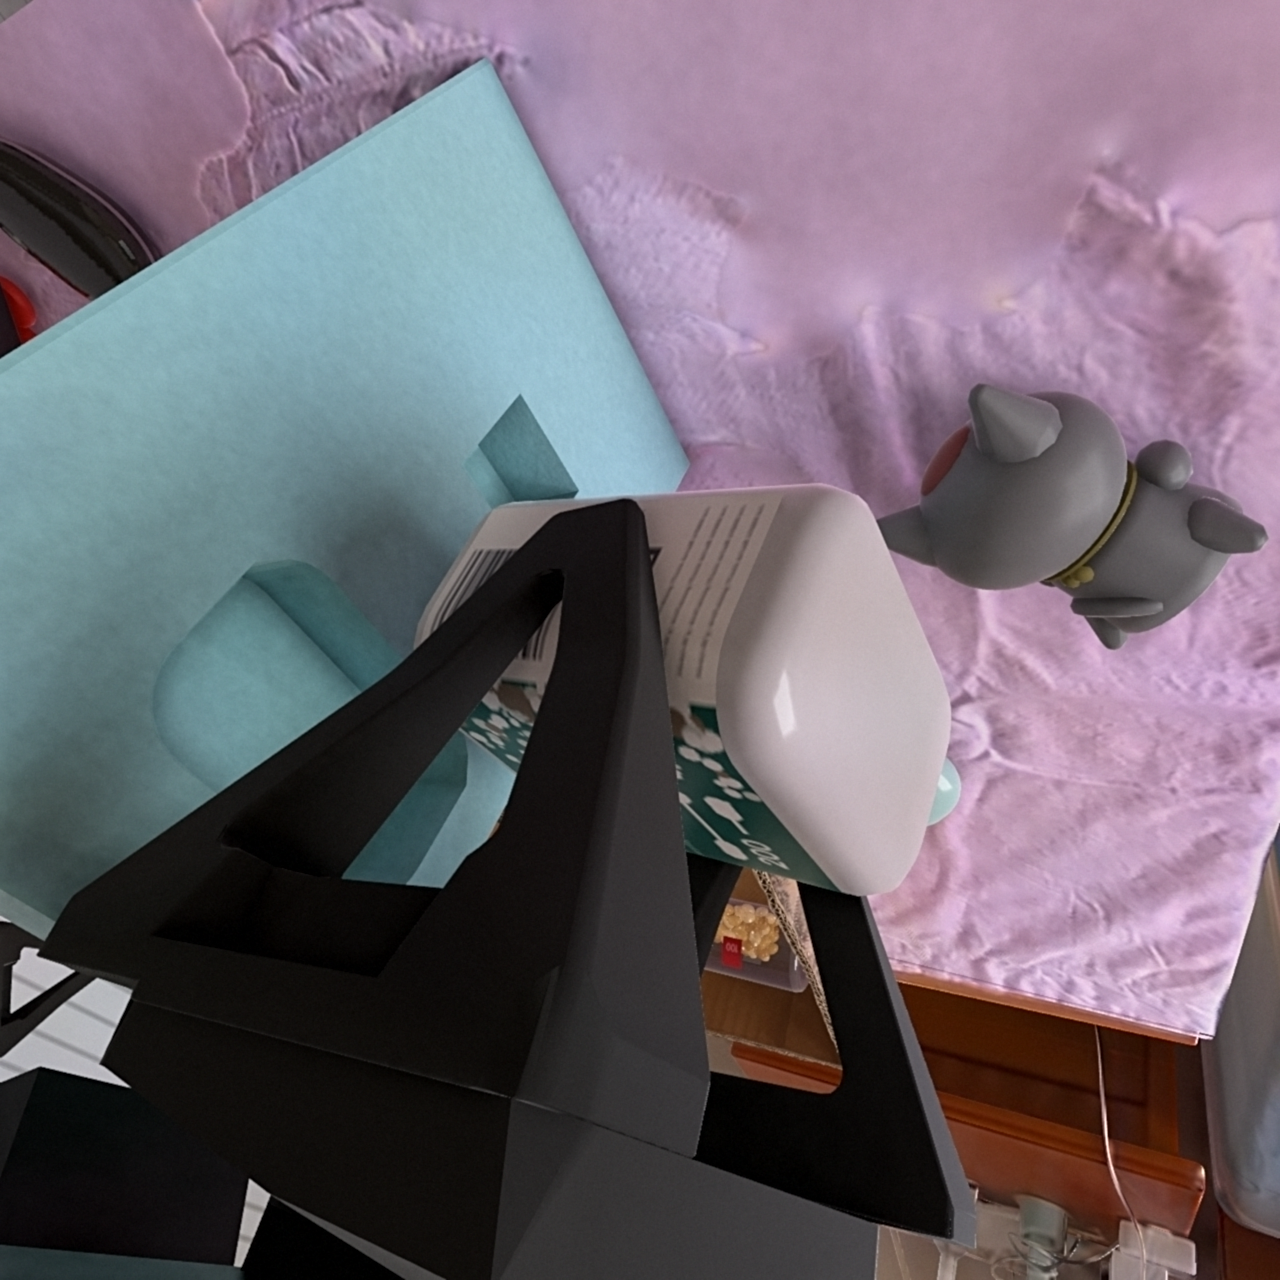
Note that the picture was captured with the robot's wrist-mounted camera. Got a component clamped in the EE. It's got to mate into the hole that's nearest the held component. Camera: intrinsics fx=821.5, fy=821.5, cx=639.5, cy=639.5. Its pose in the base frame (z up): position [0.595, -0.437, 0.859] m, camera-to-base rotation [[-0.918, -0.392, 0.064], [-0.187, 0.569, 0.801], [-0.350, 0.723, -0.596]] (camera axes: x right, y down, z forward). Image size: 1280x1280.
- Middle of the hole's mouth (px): (337, 735)
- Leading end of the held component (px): (559, 672)
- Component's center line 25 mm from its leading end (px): (668, 685)
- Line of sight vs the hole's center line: 35 deg
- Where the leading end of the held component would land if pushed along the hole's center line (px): (436, 679)

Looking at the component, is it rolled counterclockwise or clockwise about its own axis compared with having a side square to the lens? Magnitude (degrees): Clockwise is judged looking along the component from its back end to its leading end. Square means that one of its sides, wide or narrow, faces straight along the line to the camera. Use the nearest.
29 deg clockwise

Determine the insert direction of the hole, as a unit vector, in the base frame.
[0.77, 0.64, 0.00]

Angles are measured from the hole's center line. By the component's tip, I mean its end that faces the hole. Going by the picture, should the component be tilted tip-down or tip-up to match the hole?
tip-down

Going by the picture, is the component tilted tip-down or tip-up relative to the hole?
tip-up

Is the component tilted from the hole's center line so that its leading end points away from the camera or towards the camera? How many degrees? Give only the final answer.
4 deg away

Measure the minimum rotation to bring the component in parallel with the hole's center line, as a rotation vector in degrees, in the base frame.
[5, -6, 2]

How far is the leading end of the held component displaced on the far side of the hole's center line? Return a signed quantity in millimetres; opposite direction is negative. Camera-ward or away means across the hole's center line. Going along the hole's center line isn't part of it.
24

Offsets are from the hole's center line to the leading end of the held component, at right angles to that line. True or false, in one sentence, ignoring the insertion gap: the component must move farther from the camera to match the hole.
False, it must not move farther from the camera.

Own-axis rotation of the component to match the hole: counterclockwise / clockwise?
Clockwise

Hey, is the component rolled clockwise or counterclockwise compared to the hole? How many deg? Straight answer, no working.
9 deg counterclockwise
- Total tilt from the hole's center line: 8 deg
